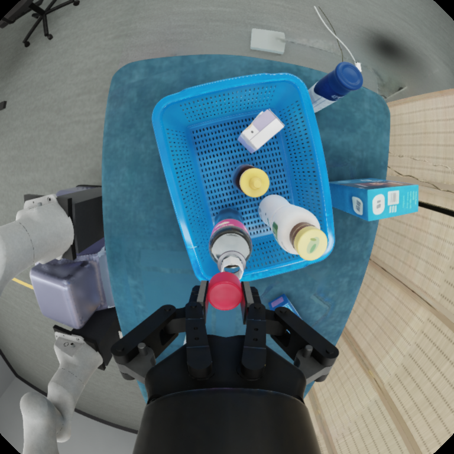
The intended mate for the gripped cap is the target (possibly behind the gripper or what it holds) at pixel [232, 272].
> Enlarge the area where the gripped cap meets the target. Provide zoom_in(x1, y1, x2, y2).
zoom_in(160, 220, 260, 320)
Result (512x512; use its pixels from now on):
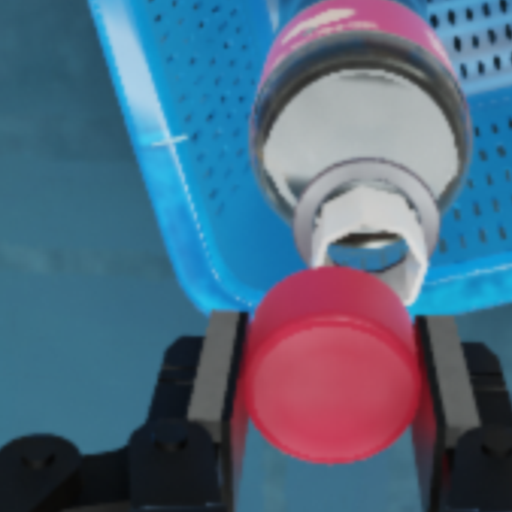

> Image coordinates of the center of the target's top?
(369, 271)

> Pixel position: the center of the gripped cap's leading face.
(331, 340)

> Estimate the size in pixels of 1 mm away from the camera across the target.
4.1

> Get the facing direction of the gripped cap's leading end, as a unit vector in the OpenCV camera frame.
[-0.01, -0.20, 0.98]

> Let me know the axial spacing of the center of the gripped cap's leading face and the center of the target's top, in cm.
3.24

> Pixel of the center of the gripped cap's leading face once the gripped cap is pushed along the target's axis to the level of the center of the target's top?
(331, 259)

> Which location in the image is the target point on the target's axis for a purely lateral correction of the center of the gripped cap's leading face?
(374, 352)

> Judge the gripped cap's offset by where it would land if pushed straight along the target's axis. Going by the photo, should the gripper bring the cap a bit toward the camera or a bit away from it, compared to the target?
A bit away from the camera, 3.1 mm.

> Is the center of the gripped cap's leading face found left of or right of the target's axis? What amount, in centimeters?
0.79 cm left

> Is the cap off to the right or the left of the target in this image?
The left

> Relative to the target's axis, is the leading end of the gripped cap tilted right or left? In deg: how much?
0°

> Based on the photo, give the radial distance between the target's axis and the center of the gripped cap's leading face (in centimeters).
0.85
